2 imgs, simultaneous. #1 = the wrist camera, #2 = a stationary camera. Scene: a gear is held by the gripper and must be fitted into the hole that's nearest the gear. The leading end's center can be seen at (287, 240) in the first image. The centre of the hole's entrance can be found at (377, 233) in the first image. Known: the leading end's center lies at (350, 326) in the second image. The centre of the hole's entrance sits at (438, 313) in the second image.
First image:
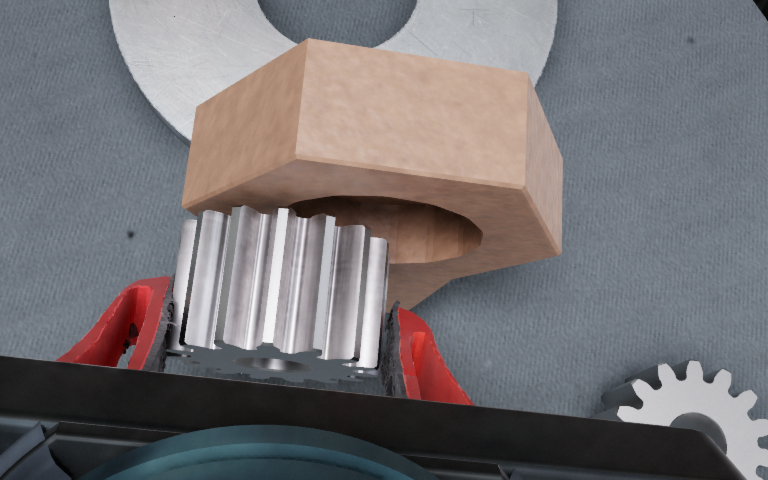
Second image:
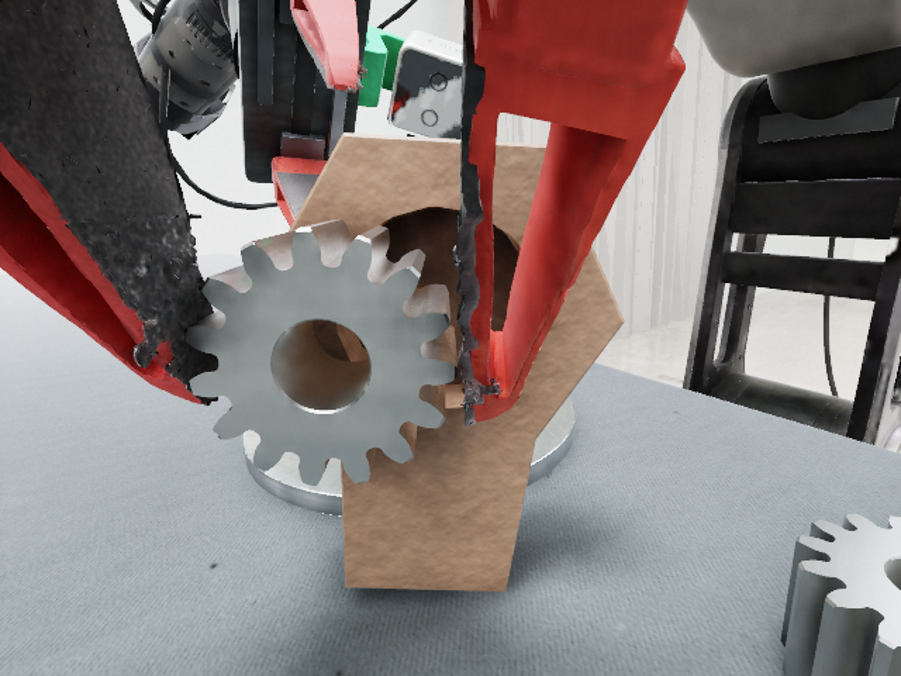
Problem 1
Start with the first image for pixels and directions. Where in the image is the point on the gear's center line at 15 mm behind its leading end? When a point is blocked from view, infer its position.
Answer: (279, 312)
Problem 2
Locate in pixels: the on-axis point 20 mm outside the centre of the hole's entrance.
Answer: (369, 328)
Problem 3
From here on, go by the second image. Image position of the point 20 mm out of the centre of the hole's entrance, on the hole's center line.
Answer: (438, 339)
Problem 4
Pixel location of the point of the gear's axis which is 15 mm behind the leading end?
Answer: (335, 347)
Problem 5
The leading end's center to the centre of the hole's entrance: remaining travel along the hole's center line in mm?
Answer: 3.1 mm
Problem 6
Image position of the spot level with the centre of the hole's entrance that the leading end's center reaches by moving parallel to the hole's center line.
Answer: (352, 322)
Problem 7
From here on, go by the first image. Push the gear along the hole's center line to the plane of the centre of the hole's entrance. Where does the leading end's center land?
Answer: (289, 226)
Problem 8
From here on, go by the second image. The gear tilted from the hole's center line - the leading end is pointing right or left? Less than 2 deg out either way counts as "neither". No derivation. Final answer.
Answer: neither
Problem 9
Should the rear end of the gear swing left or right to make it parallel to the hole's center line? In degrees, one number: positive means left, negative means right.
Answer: -0.3
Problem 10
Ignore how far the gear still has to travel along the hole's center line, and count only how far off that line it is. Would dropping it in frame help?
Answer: No
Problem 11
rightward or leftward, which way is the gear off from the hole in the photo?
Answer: leftward
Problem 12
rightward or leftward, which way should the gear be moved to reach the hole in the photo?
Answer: rightward
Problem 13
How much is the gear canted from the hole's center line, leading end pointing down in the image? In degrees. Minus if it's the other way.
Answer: -0.2
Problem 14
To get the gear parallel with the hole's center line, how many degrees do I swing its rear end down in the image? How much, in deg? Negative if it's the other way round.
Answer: -0.2
